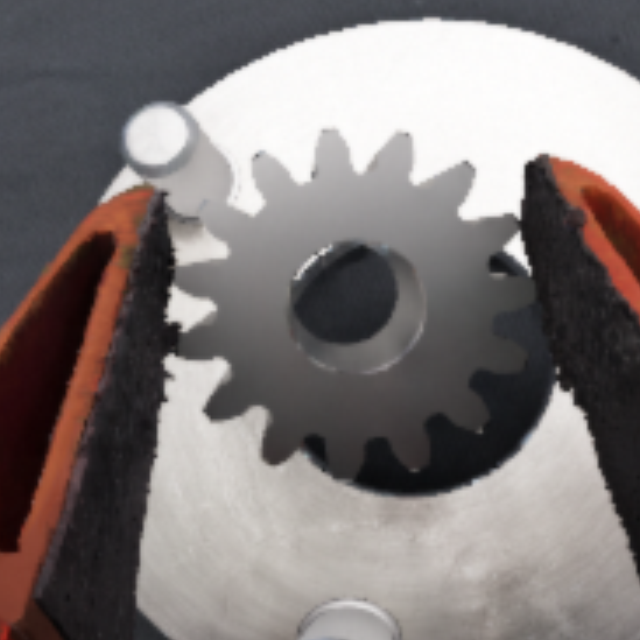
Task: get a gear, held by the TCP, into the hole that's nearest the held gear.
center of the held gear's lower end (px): (344, 293)
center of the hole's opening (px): (411, 357)
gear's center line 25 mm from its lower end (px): (356, 307)
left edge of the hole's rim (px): (268, 363)
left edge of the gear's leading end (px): (195, 298)
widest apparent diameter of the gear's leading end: 294 px
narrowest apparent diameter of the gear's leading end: 281 px
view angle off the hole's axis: 6 degrees
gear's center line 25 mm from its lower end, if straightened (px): (317, 256)
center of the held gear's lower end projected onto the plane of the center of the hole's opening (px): (364, 321)
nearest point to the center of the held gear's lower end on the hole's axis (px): (402, 338)

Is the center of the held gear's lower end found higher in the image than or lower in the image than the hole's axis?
higher

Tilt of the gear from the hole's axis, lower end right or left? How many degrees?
left, 9 degrees

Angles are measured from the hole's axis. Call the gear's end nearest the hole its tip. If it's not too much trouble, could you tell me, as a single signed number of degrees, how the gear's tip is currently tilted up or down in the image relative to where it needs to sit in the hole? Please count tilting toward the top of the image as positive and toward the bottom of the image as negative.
+14°
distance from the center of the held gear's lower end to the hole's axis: 10.7 mm
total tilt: 17 degrees
